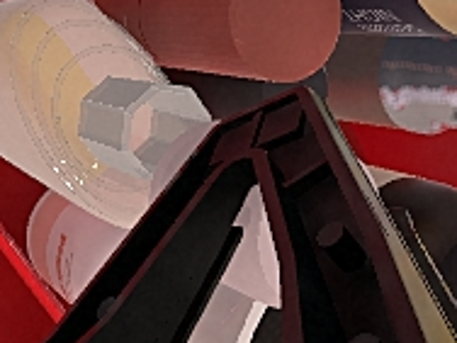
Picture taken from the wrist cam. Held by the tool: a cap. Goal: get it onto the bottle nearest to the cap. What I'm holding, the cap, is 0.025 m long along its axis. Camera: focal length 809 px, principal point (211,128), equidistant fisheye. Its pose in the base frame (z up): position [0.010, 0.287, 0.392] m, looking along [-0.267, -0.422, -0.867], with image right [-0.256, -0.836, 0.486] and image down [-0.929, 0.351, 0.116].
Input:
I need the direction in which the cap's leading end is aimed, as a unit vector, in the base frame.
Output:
[0.02, 0.07, -1.00]
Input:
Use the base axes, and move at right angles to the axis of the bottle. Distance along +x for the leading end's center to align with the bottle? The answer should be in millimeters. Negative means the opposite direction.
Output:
5.4
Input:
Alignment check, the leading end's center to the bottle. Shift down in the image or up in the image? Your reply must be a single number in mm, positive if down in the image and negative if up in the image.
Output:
-6.5
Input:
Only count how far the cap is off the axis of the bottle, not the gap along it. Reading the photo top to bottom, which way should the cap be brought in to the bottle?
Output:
Toward the top
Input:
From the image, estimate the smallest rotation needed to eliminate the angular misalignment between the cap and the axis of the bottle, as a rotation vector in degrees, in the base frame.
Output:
[-4, 1, 0]
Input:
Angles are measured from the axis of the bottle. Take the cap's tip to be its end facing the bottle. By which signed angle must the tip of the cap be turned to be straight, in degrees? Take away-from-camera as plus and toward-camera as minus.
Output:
+4°
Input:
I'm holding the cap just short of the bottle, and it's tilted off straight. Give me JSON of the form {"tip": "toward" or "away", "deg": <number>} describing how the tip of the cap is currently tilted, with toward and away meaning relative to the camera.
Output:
{"tip": "toward", "deg": 4}
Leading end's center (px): (214,195)
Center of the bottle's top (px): (167,133)
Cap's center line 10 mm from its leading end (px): (257,208)
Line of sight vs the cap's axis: 36°
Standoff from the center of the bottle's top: 18.9 mm
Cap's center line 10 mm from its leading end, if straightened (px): (252,209)
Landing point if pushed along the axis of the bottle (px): (156,173)
